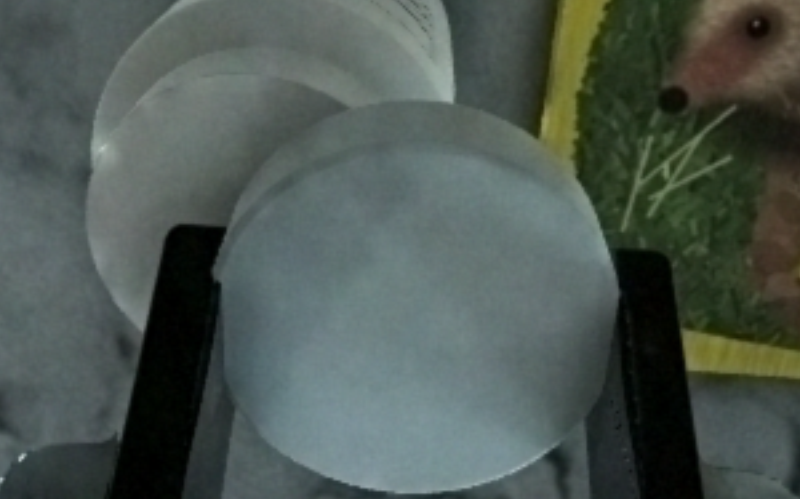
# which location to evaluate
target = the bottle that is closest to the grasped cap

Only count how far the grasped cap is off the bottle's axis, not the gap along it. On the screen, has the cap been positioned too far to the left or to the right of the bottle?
It has been positioned too far to the right.
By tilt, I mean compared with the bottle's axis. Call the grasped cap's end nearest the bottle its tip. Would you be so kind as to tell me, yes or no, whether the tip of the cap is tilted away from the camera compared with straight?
No
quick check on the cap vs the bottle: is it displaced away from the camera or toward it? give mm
away from the camera, 1 mm
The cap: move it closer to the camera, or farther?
Closer
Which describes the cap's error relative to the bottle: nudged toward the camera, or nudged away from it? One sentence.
It's nudged away from the camera.
